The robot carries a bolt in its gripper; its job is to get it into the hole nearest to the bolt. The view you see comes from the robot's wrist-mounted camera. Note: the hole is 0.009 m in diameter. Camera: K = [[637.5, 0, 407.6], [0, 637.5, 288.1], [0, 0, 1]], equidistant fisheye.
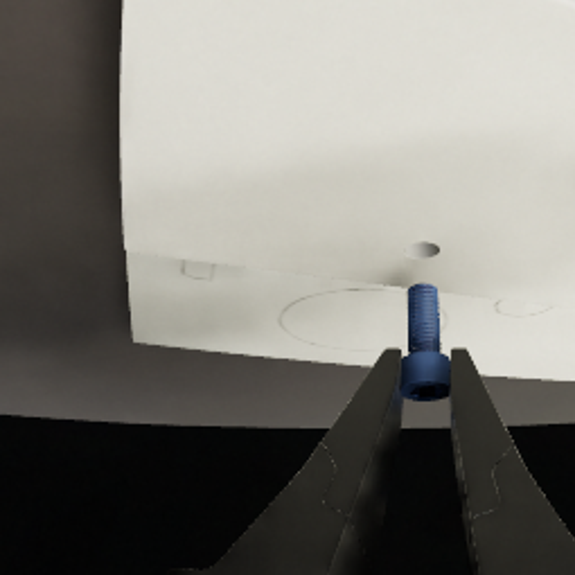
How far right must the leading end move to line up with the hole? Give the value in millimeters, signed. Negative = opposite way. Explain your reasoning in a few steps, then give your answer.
Leading end at (422, 291), hole at (422, 251)
Gap along the axis ≈ 7.9 mm
Pushed straight in, it lands at (421, 264)
Its miss has a component of 1.5 px left
Scale that way ≈ 3.85 px/mm
Offset = 1.5 / 3.85 = 0.4 mm
Answer: +0.4

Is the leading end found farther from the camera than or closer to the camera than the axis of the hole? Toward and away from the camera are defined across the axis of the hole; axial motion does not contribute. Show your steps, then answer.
Leading end at (422, 291), hole at (422, 251)
Gap along the axis ≈ 7.9 mm
Pushed straight in, it lands at (421, 264)
Its miss has a component of 13.4 px farther from the camera
Scale that way ≈ 1.77 px/mm
Offset = 13.4 / 1.77 = 7.6 mm
Answer: farther

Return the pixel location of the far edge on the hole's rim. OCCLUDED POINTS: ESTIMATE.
(422, 259)

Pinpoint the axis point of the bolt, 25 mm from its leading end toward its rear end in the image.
(425, 379)

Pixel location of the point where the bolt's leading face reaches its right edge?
(438, 290)

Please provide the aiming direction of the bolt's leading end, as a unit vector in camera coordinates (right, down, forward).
[-0.02, -0.85, 0.53]

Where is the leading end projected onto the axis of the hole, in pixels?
(423, 278)
